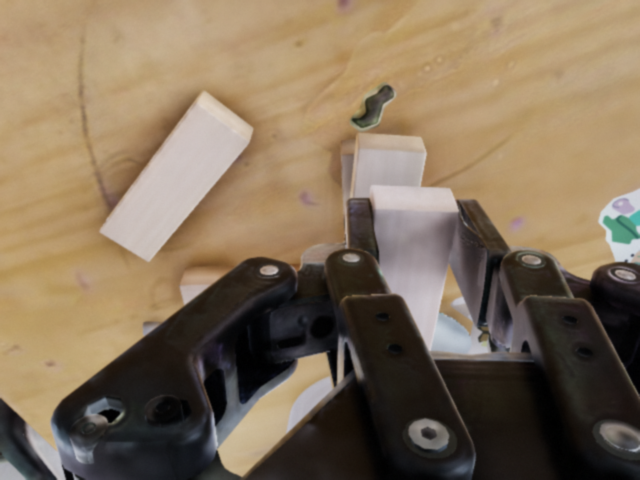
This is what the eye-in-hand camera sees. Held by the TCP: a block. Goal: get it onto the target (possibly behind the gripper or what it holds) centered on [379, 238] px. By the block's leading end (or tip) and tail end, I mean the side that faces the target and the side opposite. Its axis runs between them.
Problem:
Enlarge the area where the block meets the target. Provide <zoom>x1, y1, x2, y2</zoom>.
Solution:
<zoom>180, 40, 540, 400</zoom>
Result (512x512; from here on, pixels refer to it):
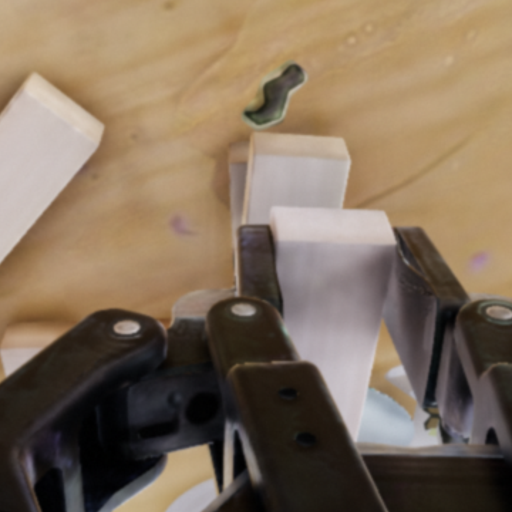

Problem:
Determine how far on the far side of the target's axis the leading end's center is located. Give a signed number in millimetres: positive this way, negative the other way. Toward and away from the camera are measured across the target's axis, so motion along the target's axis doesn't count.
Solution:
-2.2

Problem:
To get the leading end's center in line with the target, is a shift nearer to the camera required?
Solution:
No

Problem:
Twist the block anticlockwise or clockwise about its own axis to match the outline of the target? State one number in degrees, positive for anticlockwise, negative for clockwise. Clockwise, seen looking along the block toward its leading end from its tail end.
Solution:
-1

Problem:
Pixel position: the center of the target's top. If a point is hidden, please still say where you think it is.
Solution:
(283, 283)

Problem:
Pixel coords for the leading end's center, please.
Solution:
(307, 345)

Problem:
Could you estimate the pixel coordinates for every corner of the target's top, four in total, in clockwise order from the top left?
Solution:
(252, 152), (352, 159), (309, 389), (226, 384)

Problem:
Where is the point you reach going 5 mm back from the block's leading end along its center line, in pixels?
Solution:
(309, 359)

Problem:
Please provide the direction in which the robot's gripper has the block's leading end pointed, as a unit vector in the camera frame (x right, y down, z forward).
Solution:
[0.01, -0.56, 0.83]

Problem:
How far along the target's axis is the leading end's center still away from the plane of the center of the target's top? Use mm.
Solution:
31.2 mm

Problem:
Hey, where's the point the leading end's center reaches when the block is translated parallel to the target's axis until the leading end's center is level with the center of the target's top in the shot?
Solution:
(296, 274)
